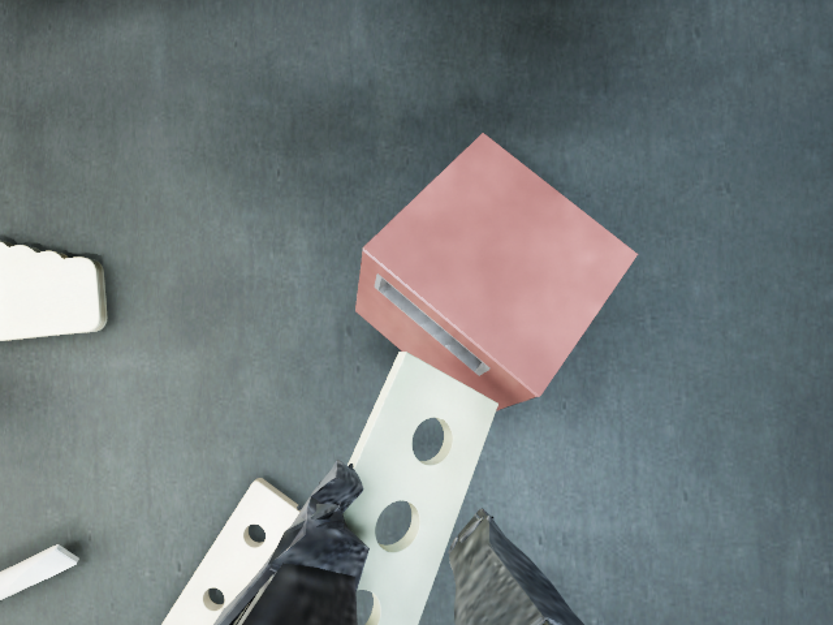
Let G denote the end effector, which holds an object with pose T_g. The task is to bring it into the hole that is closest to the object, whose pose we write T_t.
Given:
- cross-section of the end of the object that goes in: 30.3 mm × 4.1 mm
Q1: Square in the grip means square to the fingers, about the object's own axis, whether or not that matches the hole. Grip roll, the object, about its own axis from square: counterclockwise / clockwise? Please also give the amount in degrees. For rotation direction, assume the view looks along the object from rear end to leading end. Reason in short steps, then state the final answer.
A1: Across its leading end, its midline runs from (402,351) to (494,402)
Square in the fingers, that would run from (401,351) to (496,402)
So it's rolled about 3° clockwise
Final answer: 3° clockwise
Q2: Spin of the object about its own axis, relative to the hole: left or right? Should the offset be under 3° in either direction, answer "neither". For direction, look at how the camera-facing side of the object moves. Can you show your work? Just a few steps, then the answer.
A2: Across its leading end, its midline runs from (402,351) to (494,402)
Matched to the hole, that would run from (396,353) to (505,403)
So it's rolled about 23° right
Final answer: Right
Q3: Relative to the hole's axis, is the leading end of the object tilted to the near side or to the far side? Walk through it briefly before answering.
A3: If it were straight, the object would be seen about 73° from end-on
It's seen about 80° from end-on
Its rear end leans 80 - 73 = 7° to the far side, so its leading end points to the near side
Final answer: Near side
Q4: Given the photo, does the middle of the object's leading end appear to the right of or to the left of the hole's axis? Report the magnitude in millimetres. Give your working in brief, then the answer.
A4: Leading end at (450,378), hole at (429,325)
Gap along the axis ≈ 8.5 mm
Pushed straight in, it lands at (470,353)
Its miss has a component of 49.4 px right
Scale that way ≈ 3.83 px/mm
Offset = 49.4 / 3.83 = 12.9 mm
Final answer: 12.9 mm right
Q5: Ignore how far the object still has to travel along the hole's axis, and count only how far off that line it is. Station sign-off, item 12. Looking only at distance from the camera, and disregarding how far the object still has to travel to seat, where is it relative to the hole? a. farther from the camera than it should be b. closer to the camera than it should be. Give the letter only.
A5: b
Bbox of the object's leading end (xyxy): [398, 351, 499, 403]
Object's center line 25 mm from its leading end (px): (410,476)
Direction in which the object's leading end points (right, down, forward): [0.40, -0.88, 0.27]
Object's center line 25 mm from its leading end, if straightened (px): (385,459)
